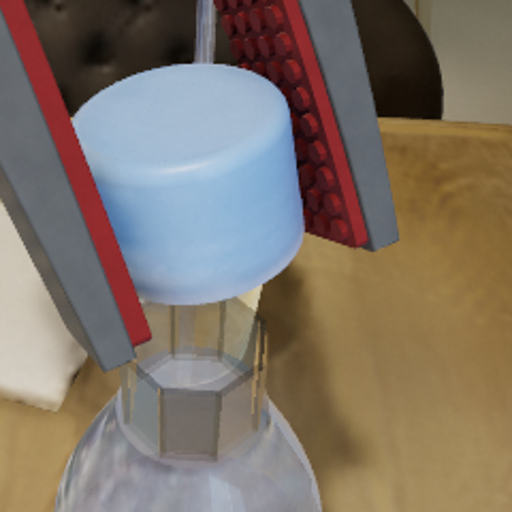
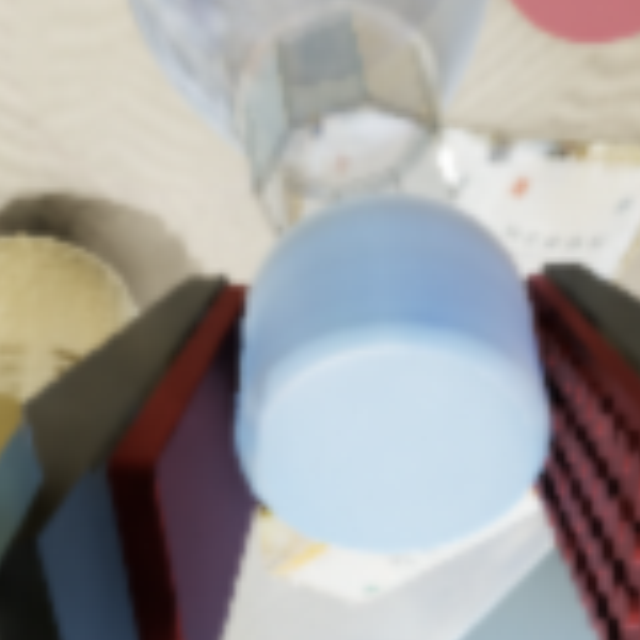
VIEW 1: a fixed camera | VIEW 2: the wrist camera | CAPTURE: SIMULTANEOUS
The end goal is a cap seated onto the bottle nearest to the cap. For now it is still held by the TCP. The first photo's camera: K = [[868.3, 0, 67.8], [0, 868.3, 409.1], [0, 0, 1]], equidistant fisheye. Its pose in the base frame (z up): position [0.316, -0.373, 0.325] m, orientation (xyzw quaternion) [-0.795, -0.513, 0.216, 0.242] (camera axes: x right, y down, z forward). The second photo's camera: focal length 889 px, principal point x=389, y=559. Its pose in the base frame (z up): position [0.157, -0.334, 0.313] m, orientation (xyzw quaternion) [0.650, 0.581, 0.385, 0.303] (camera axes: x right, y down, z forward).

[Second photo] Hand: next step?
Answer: Tilt the cap's back end 5 degrees right and 9 degrees away from the camera, pivoting on its leading end. Then guide it straight on.
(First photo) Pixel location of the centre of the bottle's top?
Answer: x=194, y=338
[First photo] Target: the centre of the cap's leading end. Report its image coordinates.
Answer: x=198, y=238
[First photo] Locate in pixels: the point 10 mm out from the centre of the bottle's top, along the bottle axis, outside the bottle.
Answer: x=195, y=297
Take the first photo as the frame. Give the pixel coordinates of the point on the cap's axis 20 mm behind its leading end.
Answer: x=176, y=124
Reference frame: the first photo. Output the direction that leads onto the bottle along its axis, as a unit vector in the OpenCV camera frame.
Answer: [0.09, 0.61, 0.79]
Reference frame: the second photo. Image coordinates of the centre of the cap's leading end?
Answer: x=387, y=321
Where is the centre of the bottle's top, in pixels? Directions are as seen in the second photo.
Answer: x=358, y=195
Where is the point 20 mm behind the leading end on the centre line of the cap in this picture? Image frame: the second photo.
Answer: x=394, y=444
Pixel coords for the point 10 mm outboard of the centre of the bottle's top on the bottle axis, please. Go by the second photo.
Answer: x=368, y=247
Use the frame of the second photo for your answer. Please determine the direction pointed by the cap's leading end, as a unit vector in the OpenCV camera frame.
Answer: [-0.04, -0.77, 0.63]
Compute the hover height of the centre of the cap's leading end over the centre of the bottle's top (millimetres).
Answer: 22.6 mm
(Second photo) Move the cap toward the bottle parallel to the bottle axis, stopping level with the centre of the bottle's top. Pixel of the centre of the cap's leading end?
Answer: x=360, y=195
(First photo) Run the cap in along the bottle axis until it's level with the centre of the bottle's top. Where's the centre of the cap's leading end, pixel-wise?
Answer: x=196, y=338
